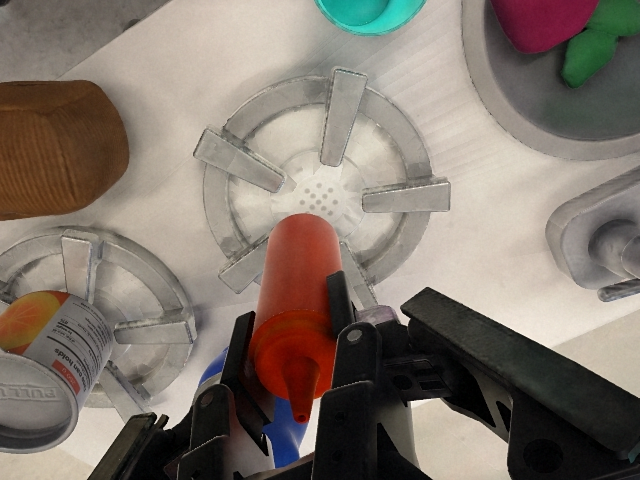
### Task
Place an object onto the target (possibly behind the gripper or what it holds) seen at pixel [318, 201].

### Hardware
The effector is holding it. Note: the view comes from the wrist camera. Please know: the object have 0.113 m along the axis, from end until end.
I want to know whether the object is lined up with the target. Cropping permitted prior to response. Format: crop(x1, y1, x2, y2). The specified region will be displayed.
crop(140, 140, 440, 440)
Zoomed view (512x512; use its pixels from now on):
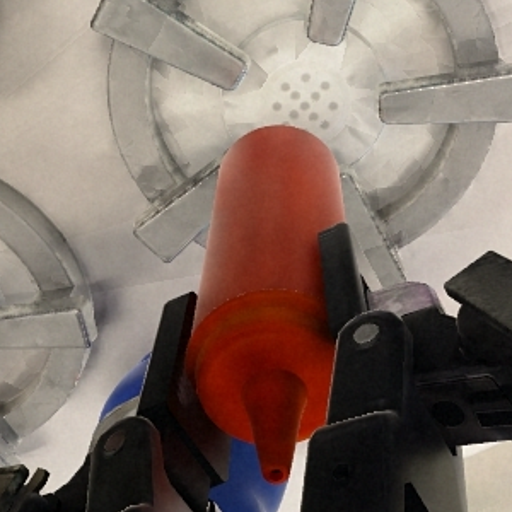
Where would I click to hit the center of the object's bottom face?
(278, 179)
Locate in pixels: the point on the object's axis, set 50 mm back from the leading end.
(277, 270)
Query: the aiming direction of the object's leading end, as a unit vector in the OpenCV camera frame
[-0.03, -0.42, 0.91]
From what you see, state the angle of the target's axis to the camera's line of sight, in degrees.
18°
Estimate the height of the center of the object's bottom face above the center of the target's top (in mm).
34.2 mm
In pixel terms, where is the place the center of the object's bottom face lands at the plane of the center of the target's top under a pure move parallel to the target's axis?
(280, 138)
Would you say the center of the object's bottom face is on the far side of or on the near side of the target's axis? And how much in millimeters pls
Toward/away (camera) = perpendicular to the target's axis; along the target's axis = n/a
far side, 11.8 mm
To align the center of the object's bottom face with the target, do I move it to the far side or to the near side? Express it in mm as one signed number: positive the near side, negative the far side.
11.8
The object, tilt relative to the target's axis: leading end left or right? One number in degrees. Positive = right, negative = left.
0
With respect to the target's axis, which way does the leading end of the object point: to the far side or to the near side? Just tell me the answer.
near side
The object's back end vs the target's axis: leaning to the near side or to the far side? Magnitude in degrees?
far side, 2°
